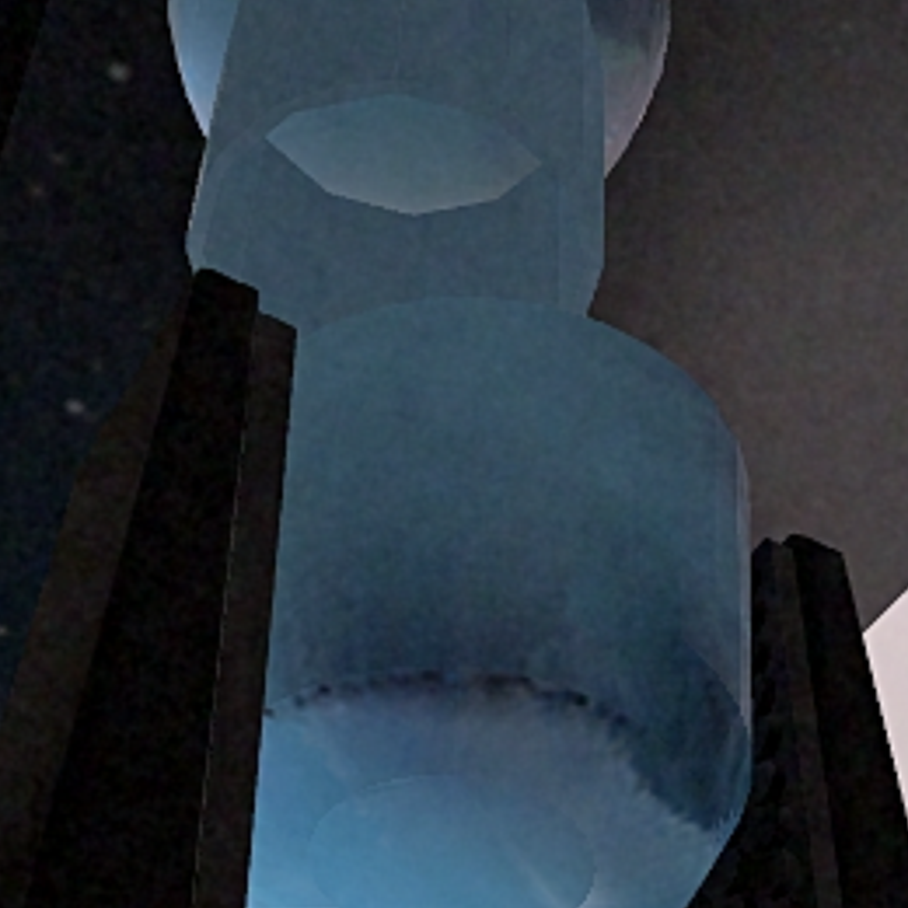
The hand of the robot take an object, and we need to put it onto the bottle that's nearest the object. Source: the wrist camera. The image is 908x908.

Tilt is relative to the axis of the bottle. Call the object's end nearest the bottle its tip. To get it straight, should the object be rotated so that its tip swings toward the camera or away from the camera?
Away from the camera
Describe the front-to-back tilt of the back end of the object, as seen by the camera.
Leaning away from the camera
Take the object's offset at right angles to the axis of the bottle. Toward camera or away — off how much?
2 mm away from the camera.
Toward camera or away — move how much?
2 mm toward the camera.
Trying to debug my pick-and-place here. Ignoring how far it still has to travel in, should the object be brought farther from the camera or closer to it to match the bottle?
Closer
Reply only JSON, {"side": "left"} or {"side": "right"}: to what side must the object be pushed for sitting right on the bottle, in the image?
{"side": "left"}
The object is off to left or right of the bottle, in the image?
Right
